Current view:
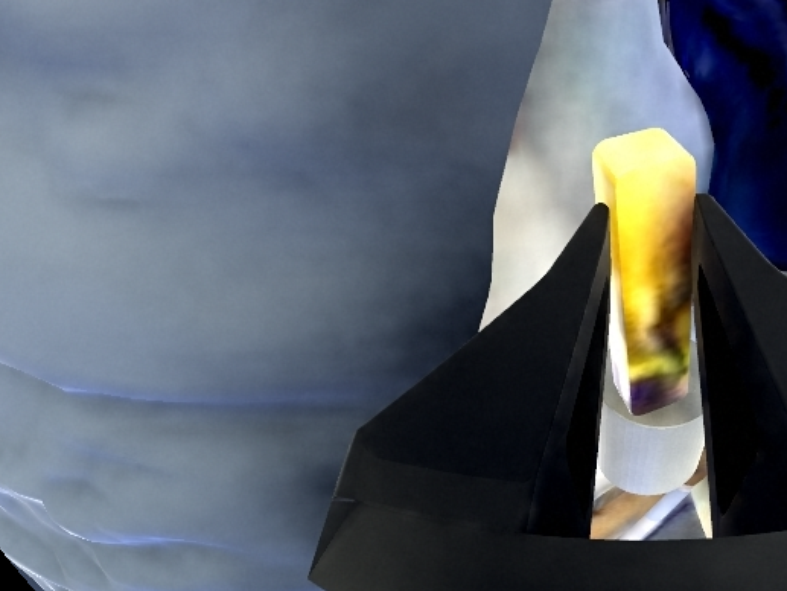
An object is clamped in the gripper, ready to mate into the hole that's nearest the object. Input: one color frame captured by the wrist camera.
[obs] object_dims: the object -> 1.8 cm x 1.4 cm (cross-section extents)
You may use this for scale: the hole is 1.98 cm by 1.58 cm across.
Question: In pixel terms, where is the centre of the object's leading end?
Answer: x=650, y=393
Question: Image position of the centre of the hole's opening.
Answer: x=659, y=376
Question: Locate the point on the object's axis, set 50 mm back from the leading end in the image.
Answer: x=646, y=275
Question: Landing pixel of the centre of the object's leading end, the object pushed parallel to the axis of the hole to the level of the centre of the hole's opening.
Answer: x=649, y=401
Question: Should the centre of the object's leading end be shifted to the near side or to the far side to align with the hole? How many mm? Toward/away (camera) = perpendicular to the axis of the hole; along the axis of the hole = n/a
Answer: far side, 10 mm
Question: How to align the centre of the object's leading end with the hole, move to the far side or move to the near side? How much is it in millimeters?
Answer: far side, 10 mm
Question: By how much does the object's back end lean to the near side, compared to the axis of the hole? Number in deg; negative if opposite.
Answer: 1
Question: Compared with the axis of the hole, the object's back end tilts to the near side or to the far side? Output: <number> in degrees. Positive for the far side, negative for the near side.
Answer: -1
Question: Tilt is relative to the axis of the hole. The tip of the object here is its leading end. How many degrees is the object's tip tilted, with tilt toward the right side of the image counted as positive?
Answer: 5°
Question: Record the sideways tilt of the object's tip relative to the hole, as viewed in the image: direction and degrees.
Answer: Right, 5°
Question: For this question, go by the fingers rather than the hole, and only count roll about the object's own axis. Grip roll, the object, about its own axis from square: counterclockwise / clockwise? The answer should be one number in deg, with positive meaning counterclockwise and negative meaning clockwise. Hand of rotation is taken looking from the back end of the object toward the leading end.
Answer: 24
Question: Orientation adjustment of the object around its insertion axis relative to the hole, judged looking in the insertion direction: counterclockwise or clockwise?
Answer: clockwise
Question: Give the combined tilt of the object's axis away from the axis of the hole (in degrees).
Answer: 5 degrees
